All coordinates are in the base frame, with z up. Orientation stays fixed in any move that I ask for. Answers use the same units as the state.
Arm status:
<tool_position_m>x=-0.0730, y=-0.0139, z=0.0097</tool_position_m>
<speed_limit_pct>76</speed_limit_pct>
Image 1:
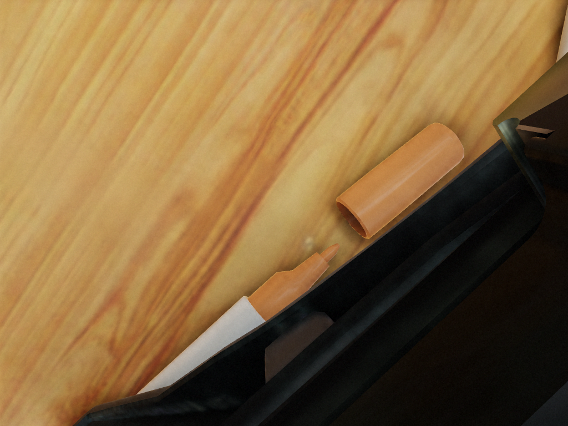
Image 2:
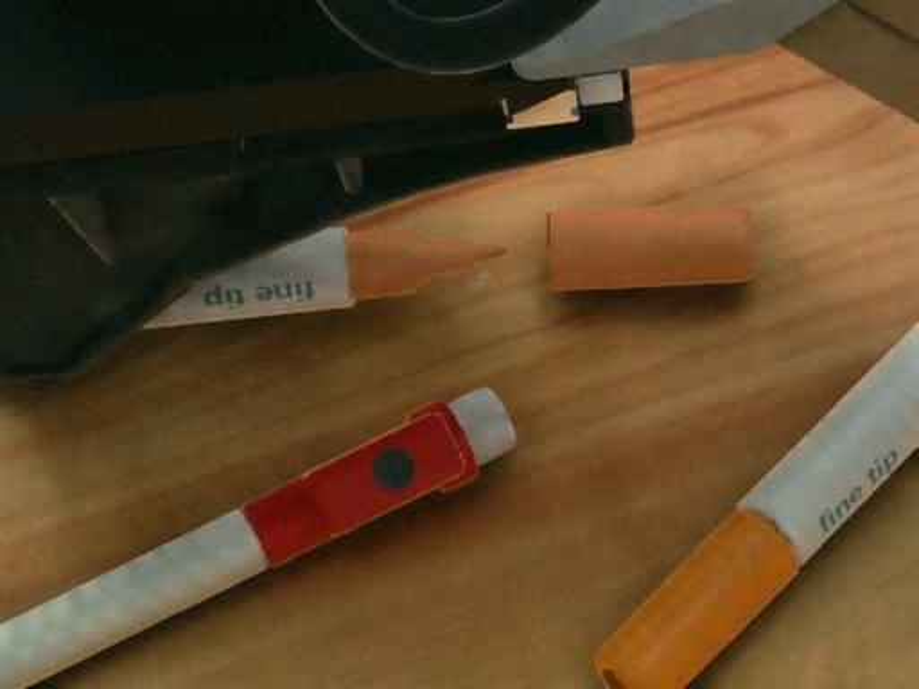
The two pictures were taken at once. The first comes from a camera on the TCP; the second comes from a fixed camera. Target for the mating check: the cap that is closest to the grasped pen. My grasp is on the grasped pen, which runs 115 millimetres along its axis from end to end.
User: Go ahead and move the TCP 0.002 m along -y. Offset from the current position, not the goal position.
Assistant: x=0.0000, y=-0.0020, z=0.0000
